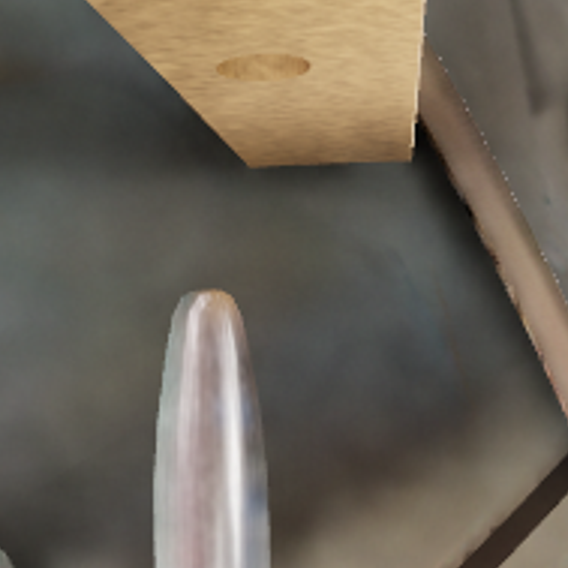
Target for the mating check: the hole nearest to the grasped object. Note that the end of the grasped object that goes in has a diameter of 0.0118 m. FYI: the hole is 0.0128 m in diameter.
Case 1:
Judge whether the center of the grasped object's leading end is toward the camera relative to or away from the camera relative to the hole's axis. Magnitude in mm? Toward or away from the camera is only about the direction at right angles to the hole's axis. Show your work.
Leading end at (206, 292), hole at (263, 68)
Gap along the axis ≈ 30.2 mm
Pushed straight in, it lands at (199, 63)
Its miss has a component of 6.4 px toward the camera
Scale that way ≈ 2.15 px/mm
Offset = 6.4 / 2.15 = 3.0 mm
=> 3.0 mm toward
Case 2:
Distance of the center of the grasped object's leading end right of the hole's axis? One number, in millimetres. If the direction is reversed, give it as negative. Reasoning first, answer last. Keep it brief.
Leading end at (206, 292), hole at (263, 68)
Gap along the axis ≈ 30.2 mm
Pushed straight in, it lands at (199, 63)
Its miss has a component of 63.6 px left
Scale that way ≈ 7.58 px/mm
Offset = 63.6 / 7.58 = 8.4 mm
=> -8.4
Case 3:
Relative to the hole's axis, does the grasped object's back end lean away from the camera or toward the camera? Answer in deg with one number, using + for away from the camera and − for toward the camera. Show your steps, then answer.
If it were straight, the grasped object would be seen about 88° from end-on
It's seen about 82° from end-on
Its back end leans 88 - 82 = 6° toward the camera, so its leading end points away from the camera
=> -6
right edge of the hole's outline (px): (311, 67)
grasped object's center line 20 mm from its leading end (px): (209, 450)
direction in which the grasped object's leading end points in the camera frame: [-0.01, -1.00, 0.04]
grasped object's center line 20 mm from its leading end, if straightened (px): (210, 448)
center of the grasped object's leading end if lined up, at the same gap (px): (271, 291)
